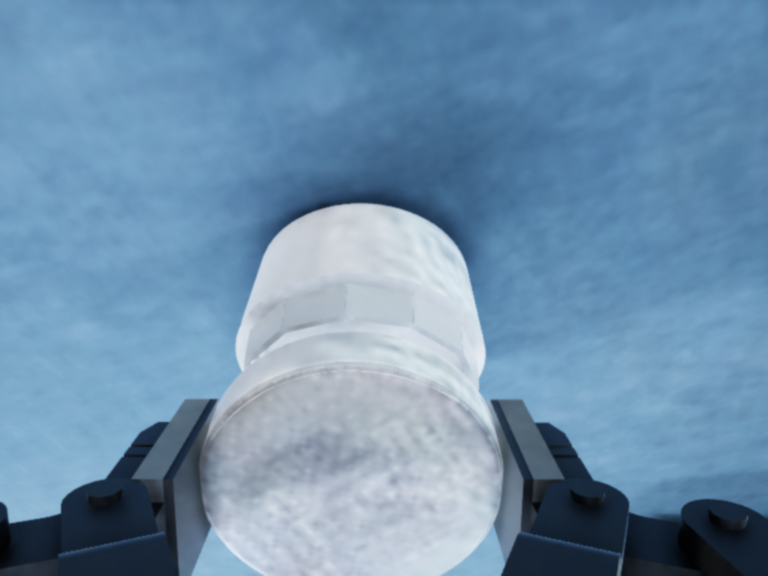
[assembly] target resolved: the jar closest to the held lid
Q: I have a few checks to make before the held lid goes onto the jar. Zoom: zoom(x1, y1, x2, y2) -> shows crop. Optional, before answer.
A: zoom(130, 126, 580, 576)
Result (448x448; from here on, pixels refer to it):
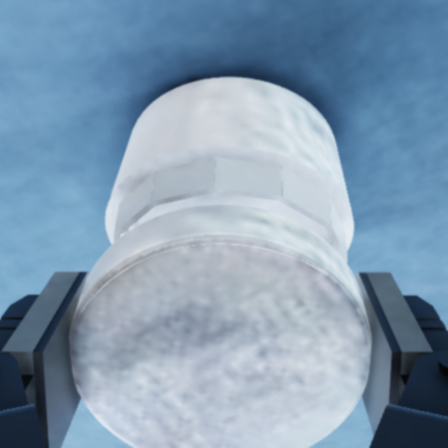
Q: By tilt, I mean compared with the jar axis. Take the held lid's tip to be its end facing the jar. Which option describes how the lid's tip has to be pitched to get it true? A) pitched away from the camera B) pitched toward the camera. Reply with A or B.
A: B
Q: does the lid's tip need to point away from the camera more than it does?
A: no
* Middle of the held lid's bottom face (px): (222, 324)
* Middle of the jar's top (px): (228, 265)
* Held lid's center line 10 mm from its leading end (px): (221, 359)
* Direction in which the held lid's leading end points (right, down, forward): [-0.01, -0.45, 0.89]
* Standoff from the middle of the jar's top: 14.3 mm
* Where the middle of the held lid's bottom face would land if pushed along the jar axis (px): (225, 264)
